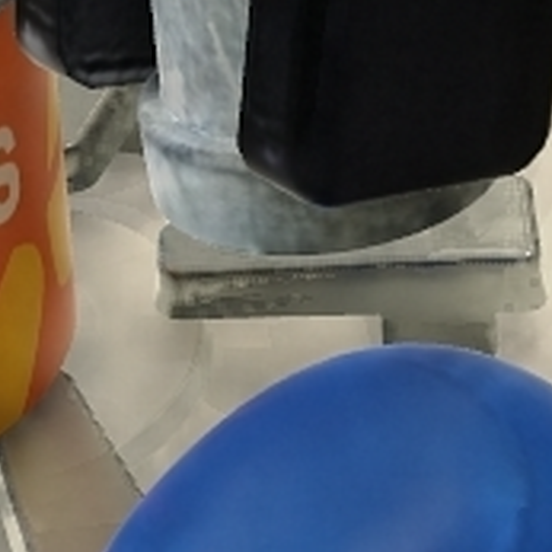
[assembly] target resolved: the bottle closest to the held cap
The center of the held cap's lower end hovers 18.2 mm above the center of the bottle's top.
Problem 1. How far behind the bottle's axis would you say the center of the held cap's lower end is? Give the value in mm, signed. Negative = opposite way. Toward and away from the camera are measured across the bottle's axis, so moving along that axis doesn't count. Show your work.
Leading end at (330, 170), bottle at (378, 423)
Gap along the axis ≈ 18.2 mm
Pushed straight on, it lands at (343, 360)
Its miss has a component of 65.5 px away from the viewer
Scale that way ≈ 9.01 px/mm
Offset = 65.5 / 9.01 = 7.3 mm
Answer: 7.3
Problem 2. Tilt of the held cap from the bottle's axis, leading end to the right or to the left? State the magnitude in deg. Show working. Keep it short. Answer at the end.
Leading end at (330, 170)
10 mm back along its center line: (311, 42)
If it were straight, that would be at (322, 55)
The difference has a component of 11.2 px to the left
At about 14.53 px/mm, that's 11.2 / 14.53 = 0.8 mm
Its top leans asin(0.8 / 10) = 5° that way, so its leading end points to the right
Answer: 5 deg right
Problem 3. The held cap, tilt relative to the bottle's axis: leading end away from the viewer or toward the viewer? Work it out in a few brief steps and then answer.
If it were straight, the held cap would be seen about 52° from end-on
It's seen about 63° from end-on
Its top leans 63 - 52 = 11° away from the viewer, so its leading end points toward the viewer
Answer: Toward
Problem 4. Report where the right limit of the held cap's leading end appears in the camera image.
(507, 149)
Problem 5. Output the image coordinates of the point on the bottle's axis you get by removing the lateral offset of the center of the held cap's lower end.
(367, 233)
